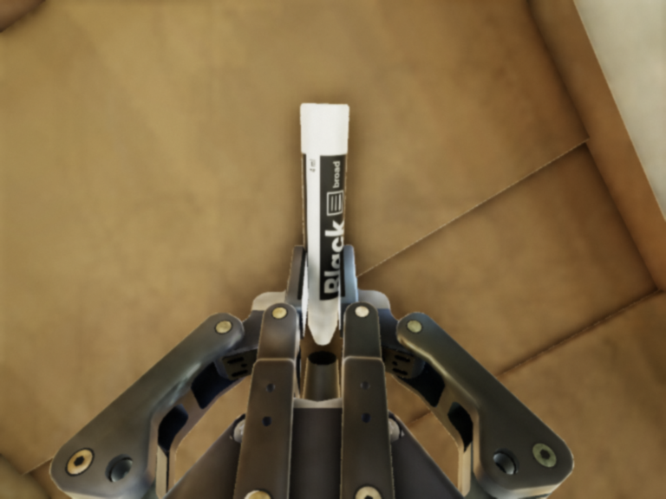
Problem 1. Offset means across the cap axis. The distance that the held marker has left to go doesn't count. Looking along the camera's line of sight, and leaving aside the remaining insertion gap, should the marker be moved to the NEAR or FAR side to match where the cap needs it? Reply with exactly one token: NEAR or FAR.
NEAR
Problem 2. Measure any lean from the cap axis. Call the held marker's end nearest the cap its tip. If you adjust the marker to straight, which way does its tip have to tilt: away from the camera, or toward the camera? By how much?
Toward the camera, 14 degrees
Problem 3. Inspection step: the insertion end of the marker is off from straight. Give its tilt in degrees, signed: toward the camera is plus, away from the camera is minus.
-14°
